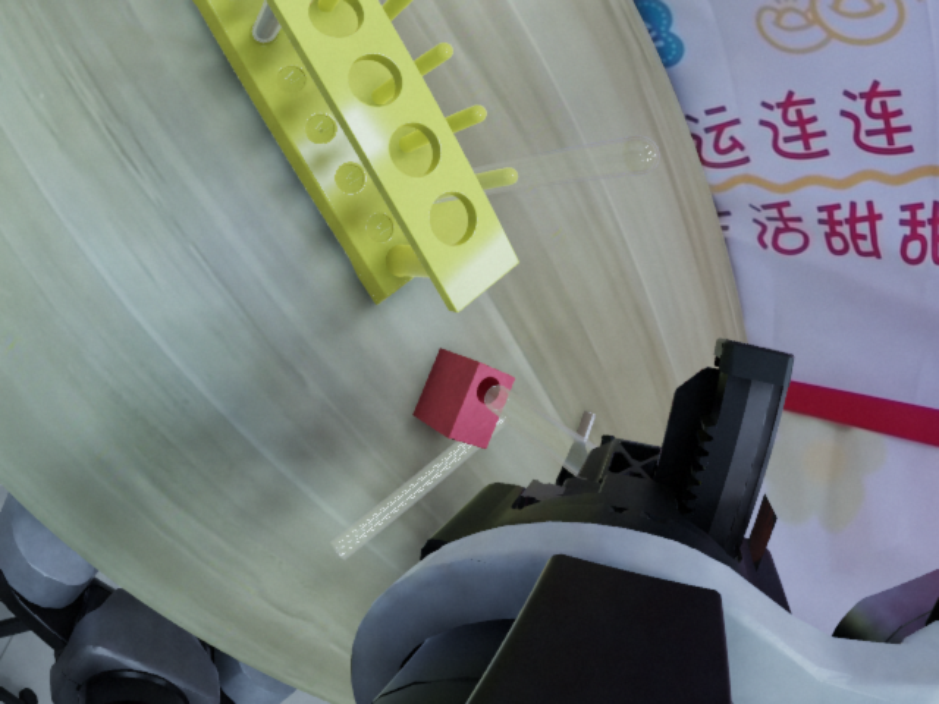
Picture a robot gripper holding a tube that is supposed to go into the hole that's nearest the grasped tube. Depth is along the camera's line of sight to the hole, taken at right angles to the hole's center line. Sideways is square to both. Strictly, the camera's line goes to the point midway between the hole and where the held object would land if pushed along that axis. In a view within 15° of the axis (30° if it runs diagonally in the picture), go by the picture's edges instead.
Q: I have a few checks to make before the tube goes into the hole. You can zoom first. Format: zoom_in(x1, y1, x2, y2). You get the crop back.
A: zoom_in(430, 280, 590, 440)
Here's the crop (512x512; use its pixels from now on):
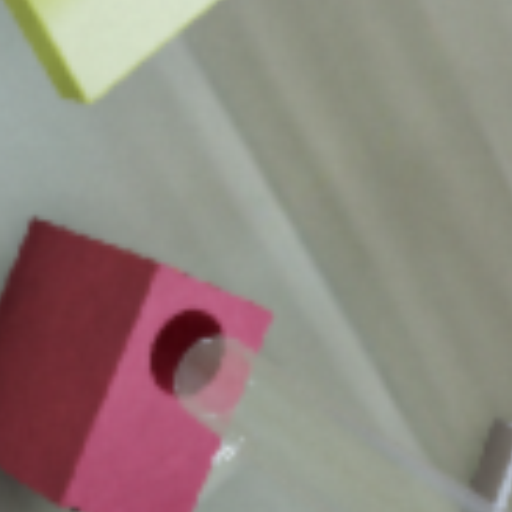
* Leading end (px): [215, 377]
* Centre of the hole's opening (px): [187, 353]
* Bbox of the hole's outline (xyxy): [150, 309, 224, 397]
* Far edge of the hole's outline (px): [220, 367]
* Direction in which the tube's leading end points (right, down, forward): [-0.31, -0.17, 0.94]
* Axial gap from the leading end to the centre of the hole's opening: 10.7 mm
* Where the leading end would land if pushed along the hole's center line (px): [179, 362]
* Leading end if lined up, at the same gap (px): [223, 368]

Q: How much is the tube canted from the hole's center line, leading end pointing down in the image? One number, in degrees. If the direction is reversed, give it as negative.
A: -5.0

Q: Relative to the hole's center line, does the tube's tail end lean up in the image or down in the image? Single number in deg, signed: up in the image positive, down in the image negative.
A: -5.0

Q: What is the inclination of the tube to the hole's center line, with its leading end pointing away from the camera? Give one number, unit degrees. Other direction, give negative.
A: 13.8
